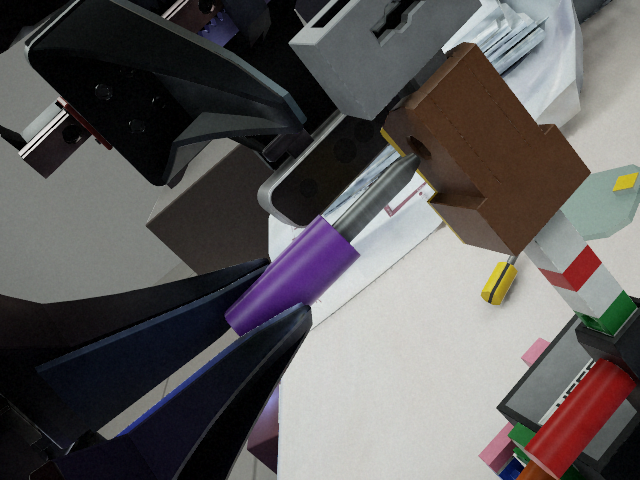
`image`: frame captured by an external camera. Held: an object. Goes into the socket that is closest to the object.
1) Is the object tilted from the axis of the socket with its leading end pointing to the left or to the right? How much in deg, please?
Right, 1.4°
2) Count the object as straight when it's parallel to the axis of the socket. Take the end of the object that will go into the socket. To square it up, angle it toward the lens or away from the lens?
Away from the lens
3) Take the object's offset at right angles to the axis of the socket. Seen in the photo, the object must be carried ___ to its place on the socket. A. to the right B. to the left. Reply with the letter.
B
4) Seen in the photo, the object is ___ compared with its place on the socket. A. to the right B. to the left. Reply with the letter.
A
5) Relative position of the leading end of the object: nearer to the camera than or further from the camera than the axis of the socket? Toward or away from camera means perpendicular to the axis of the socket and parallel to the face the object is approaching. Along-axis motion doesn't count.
Further
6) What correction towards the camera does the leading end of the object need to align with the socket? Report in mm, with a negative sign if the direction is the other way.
3.3
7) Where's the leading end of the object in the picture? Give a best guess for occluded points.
[416, 156]
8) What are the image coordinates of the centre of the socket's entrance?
[419, 147]
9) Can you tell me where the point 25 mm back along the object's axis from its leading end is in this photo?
[353, 221]
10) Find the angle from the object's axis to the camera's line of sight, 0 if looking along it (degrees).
79.9°
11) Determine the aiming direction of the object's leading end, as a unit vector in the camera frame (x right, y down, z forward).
[0.70, -0.71, -0.01]
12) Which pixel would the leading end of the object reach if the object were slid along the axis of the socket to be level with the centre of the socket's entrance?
[419, 153]
